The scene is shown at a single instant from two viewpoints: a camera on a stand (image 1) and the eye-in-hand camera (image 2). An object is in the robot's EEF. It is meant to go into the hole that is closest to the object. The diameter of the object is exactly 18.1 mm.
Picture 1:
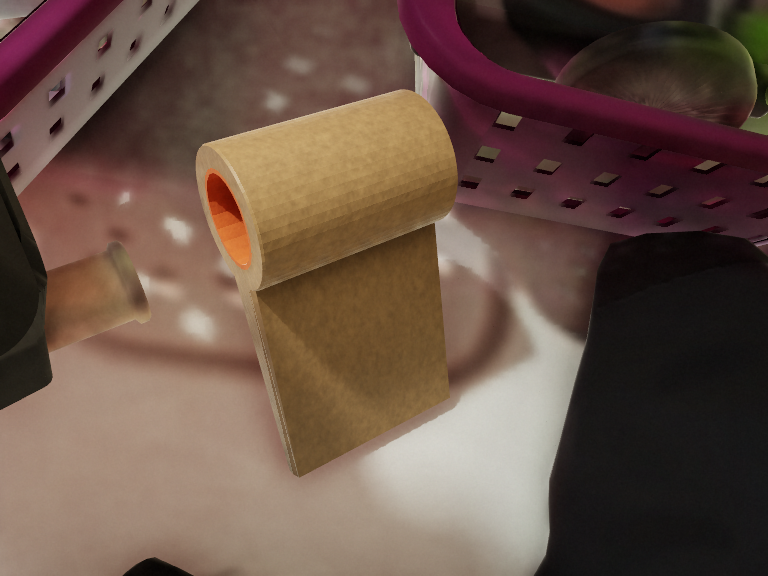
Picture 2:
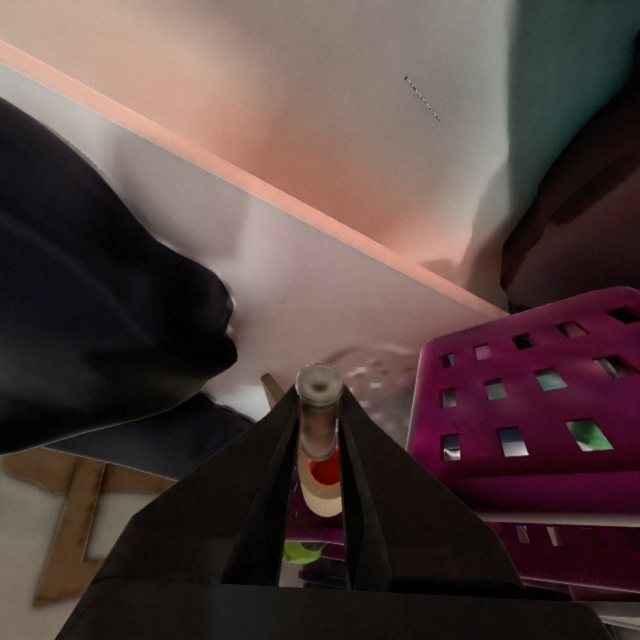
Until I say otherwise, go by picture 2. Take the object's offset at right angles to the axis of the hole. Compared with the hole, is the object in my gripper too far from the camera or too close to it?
It's too far from the camera.
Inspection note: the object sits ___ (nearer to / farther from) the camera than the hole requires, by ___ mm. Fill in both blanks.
Farther from, 2.5 mm
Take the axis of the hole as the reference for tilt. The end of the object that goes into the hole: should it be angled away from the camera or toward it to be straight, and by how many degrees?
Away from the camera, 3°
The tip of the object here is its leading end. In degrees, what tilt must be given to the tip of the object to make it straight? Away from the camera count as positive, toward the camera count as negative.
+3°
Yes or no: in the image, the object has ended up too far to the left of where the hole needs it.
Yes
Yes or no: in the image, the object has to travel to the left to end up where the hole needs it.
No
